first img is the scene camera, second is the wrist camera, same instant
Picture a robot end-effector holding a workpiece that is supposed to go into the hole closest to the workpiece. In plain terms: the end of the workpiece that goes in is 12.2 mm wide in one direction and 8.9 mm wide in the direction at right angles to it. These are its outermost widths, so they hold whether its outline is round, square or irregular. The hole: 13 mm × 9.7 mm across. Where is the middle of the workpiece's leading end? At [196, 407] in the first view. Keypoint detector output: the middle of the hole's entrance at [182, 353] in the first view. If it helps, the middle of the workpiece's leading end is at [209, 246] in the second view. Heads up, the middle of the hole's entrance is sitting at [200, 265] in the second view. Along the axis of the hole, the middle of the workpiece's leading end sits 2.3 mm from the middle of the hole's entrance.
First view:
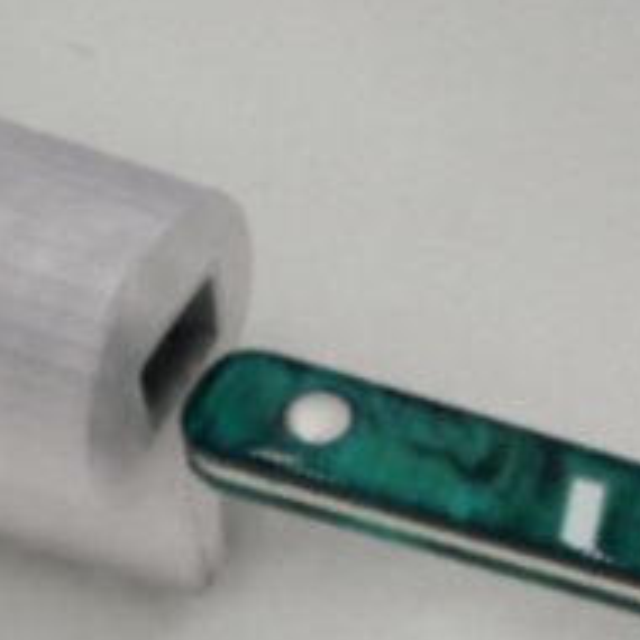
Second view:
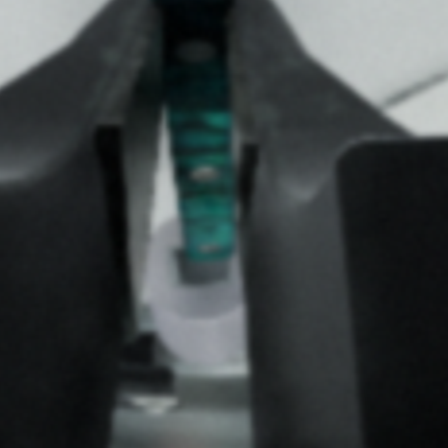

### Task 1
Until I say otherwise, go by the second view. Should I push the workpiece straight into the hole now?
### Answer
No. Swing the workpiece's tail end 2.3° away from the viewer, pivoting on its leading end. Move the workpiece 2.9 mm to the left and 3.7 mm toward the viewer. Then slide it straight in.
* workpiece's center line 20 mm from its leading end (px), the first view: [400, 469]
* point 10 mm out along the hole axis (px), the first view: [287, 387]
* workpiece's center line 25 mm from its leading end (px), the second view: [206, 211]
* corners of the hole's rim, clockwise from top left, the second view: [173, 248], [225, 245], [227, 281], [174, 284]
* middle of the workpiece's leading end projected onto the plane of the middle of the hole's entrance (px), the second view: [209, 250]
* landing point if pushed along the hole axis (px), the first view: [172, 399]
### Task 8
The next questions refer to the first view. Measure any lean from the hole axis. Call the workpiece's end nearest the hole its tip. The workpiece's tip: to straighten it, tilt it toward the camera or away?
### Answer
Toward, by 2.2°.
